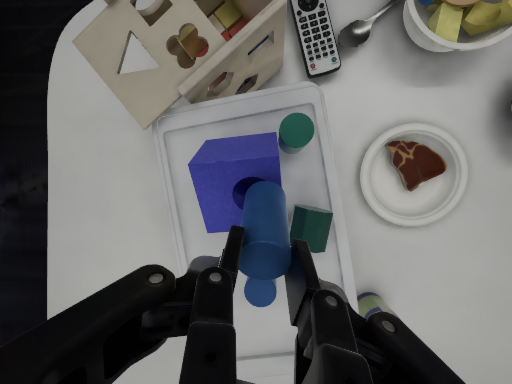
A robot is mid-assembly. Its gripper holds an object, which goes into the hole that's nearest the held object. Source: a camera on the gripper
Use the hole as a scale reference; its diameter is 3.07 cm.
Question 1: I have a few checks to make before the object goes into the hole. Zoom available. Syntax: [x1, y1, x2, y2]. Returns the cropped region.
[210, 150, 330, 270]
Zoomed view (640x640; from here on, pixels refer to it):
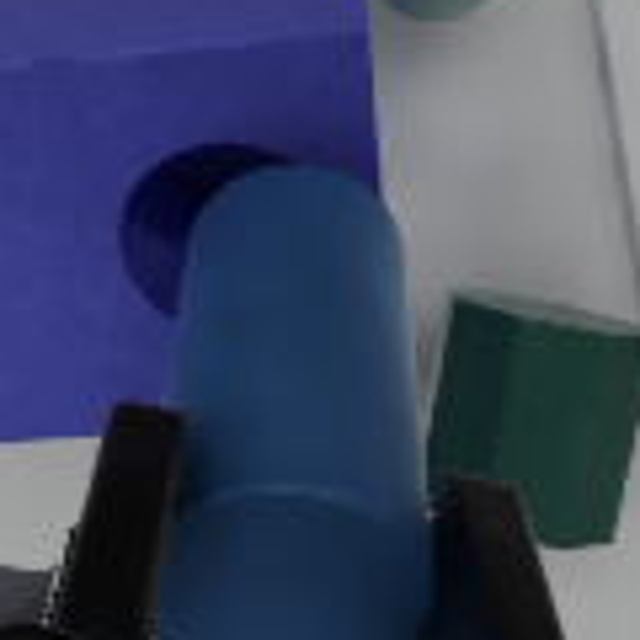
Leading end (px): (295, 256)
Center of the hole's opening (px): (228, 242)
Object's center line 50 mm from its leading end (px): (286, 526)
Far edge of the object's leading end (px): (289, 341)
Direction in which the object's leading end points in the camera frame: [0.05, -0.54, 0.84]
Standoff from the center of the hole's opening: 3.8 mm
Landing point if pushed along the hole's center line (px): (296, 242)
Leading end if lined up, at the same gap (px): (226, 256)

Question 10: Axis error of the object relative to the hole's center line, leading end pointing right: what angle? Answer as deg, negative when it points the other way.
0.5

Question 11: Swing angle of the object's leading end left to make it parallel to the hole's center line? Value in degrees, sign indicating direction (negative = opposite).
0.5

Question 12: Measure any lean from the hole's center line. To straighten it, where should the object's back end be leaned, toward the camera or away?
It should be leaned toward the camera.

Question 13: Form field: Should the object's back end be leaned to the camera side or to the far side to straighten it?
The back end should be leaned 3.4° to the camera side.

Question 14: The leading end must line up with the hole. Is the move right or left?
Left

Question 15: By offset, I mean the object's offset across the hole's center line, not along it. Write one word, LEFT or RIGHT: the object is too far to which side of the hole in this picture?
RIGHT
